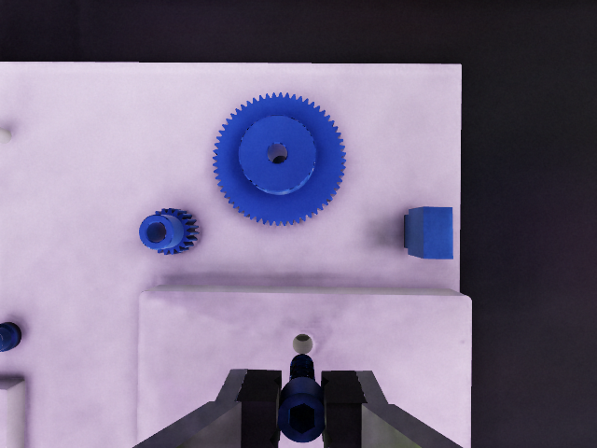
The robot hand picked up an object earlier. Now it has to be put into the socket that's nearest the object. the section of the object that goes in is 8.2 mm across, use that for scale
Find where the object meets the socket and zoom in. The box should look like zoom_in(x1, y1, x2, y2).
zoom_in(200, 278, 370, 448)
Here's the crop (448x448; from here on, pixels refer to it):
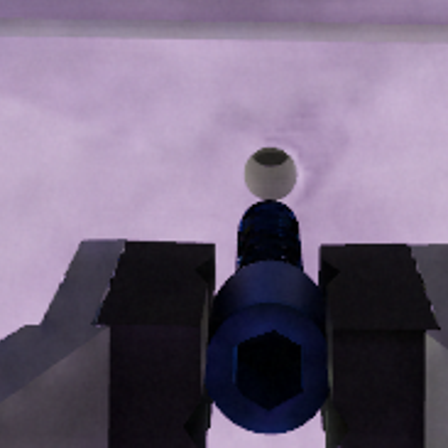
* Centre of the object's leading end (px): [268, 228]
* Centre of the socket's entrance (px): [270, 174]
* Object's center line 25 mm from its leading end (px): [267, 353]
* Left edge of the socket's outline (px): [244, 174]
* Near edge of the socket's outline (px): [270, 147]
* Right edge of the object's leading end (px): [299, 228]
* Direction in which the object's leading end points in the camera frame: [0.02, 0.02, 1.00]
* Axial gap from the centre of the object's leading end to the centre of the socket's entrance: 26.8 mm
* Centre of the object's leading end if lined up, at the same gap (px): [271, 261]
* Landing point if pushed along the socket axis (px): [268, 148]
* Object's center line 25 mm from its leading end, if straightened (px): [269, 357]

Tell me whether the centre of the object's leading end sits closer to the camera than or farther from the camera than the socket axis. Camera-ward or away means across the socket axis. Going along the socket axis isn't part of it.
Closer

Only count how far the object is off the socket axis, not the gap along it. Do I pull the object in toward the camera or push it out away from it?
Push it out away from the camera, 4.4 mm.
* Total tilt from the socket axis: 1°
